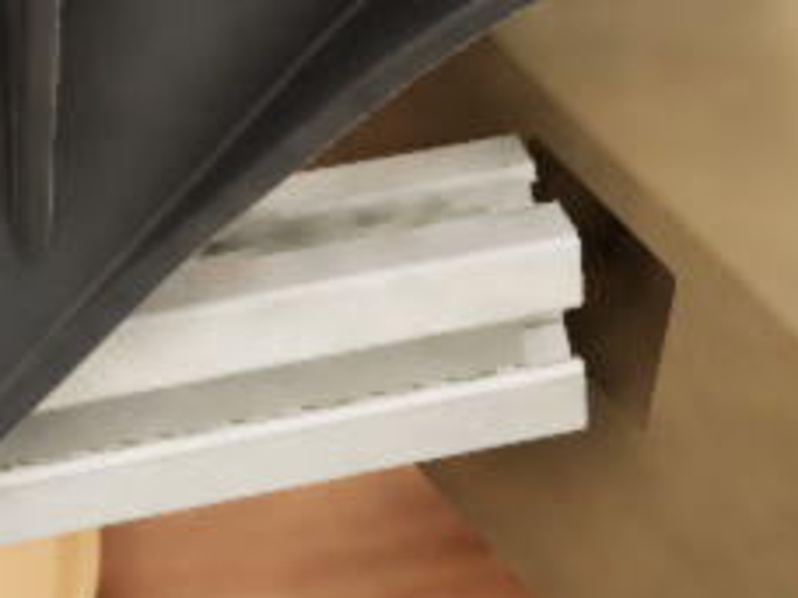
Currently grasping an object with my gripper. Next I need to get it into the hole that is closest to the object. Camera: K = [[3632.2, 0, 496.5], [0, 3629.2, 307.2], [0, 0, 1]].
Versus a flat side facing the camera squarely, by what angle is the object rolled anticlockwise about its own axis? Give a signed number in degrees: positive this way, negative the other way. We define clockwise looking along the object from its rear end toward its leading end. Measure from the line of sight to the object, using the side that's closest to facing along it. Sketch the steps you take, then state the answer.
Across its leading end, its midline runs from [545, 181] to [552, 375]
Square to the camera, that would run from [527, 168] to [570, 391]
So it's rolled about 33° clockwise
Answer: -33
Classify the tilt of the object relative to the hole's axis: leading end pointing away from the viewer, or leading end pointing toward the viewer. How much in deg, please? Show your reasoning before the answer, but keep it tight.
If it were straight, the object would be seen about 61° from end-on
It's seen about 76° from end-on
Its rear end leans 76 - 61 = 15° away from the viewer, so its leading end points toward the viewer
Answer: 15° toward
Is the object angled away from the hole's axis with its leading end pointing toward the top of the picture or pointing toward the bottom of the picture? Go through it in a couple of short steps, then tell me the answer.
Leading end at [549, 280]
30 mm back along its center line: [236, 339]
If it were straight, that would be at [286, 408]
The difference has a component of 84.6 px toward the top of the picture
At about 11.04 px/mm, that's 84.6 / 11.04 = 7.7 mm
Its rear end leans asin(7.7 / 30) = 15° that way, so its leading end points toward the bottom of the picture
Answer: Down
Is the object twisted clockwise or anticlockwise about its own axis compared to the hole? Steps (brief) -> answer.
Across its leading end, its midline runs from [545, 181] to [552, 375]
Matched to the hole, that would run from [555, 203] to [542, 353]
So it's rolled about 18° anticlockwise
Answer: Anticlockwise
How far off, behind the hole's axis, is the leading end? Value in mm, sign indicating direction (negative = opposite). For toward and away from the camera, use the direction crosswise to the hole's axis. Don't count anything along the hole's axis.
-4.2
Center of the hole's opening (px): [587, 284]
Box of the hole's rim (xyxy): [503, 130, 678, 435]
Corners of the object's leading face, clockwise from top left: [511, 129], [580, 237], [586, 433], [520, 319]
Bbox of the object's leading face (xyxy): [511, 129, 586, 433]
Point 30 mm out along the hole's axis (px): [331, 409]
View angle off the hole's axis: 60°
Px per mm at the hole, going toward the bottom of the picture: 10.5
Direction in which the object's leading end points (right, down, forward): [0.96, -0.18, 0.22]
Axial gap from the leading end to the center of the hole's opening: 6.0 mm
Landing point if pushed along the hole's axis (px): [598, 255]
